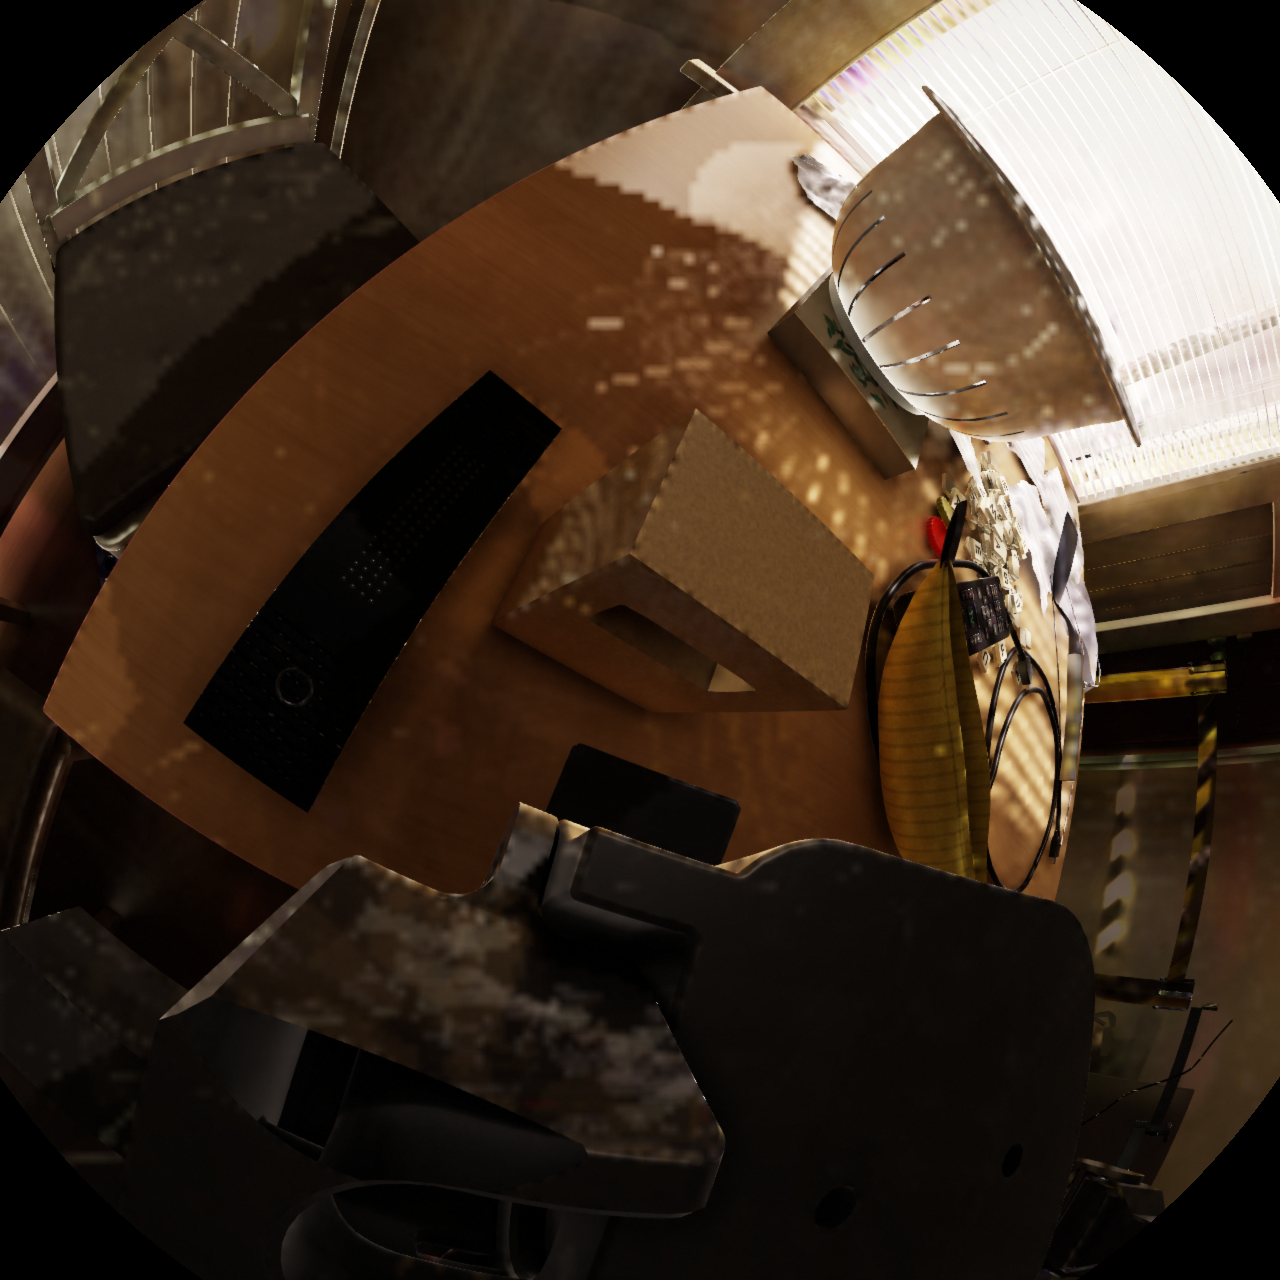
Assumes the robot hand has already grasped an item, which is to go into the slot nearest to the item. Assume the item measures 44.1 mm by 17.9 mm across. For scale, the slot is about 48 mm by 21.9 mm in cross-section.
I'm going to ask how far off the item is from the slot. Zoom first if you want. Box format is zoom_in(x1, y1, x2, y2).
zoom_in(540, 550, 870, 880)
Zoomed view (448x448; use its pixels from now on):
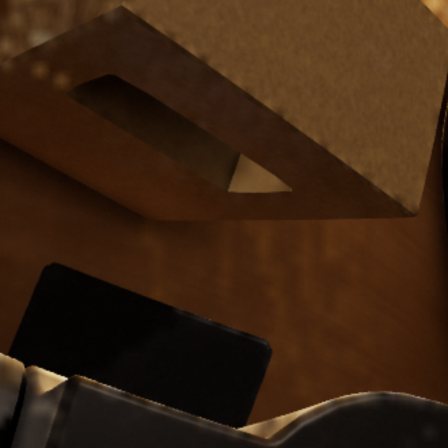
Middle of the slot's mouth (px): x=180, y=141
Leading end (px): x=161, y=305
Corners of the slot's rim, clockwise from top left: x=58, y=90, x=114, y=72, x=297, y=190, x=230, y=194
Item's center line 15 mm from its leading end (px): x=132, y=379
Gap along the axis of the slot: 32 mm
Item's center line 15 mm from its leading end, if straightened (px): x=133, y=379
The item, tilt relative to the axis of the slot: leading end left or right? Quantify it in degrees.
Right, 0.6°
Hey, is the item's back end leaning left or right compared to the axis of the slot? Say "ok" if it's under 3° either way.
ok
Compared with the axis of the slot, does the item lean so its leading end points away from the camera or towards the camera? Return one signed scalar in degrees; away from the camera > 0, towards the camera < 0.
-2.7
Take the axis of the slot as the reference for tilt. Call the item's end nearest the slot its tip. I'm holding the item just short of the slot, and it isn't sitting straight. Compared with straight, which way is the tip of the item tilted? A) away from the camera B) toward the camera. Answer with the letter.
B
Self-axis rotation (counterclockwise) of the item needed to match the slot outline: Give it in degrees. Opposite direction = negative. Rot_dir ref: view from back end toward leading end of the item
-37.6
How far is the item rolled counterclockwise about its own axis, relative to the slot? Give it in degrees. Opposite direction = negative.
37.6
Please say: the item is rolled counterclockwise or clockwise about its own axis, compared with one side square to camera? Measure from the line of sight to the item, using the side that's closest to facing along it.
Counterclockwise
